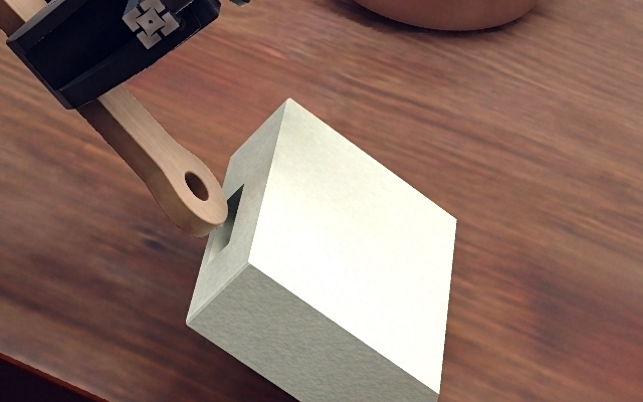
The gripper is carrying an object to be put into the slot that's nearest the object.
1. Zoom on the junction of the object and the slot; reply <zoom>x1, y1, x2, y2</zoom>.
<zoom>30, 70, 300, 340</zoom>
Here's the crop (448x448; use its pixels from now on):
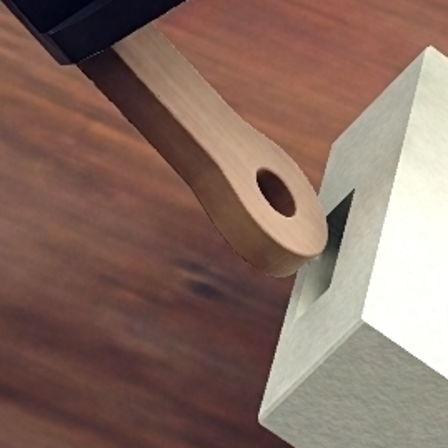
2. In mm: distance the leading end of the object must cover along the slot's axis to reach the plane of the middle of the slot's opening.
1.4 mm
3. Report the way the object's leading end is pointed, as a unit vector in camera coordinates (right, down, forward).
[0.65, 0.71, 0.27]
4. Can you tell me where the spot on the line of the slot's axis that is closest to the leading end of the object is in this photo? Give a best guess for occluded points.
(318, 249)
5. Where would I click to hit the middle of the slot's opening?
(324, 254)
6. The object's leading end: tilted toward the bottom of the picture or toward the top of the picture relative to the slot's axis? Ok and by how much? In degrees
down, 12°
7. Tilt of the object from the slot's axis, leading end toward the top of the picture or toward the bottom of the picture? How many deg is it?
down, 12°
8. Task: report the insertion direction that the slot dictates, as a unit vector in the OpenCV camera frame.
[0.78, 0.56, 0.29]
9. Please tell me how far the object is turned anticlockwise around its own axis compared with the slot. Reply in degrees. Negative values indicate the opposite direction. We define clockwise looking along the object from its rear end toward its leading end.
5
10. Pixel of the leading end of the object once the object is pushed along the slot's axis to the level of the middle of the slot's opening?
(318, 260)
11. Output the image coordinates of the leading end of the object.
(311, 256)
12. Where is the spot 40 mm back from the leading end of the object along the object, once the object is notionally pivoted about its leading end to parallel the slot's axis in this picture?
(116, 120)
